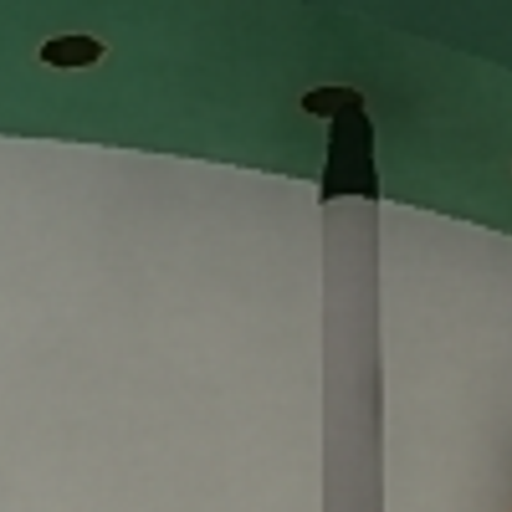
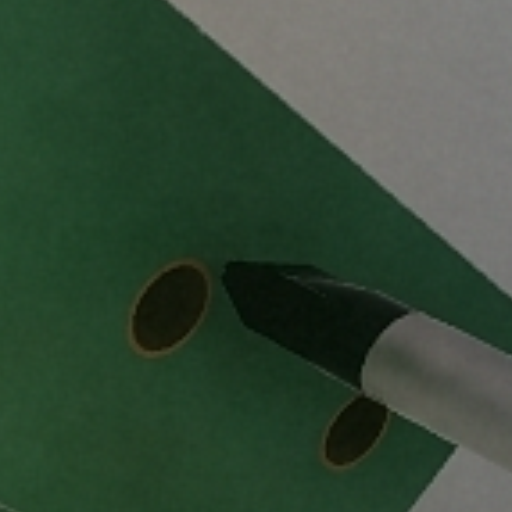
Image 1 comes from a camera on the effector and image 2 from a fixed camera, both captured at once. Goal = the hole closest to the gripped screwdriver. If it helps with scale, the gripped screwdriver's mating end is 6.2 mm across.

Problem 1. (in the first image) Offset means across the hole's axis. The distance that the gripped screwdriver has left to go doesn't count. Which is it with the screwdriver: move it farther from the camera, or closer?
Move it farther from the camera, 4 mm.
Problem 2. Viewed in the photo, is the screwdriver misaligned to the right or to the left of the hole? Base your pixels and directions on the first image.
Right
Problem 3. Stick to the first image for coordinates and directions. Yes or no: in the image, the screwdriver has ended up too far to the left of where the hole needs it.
No
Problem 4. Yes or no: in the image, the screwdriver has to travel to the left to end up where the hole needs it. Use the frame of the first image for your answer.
Yes
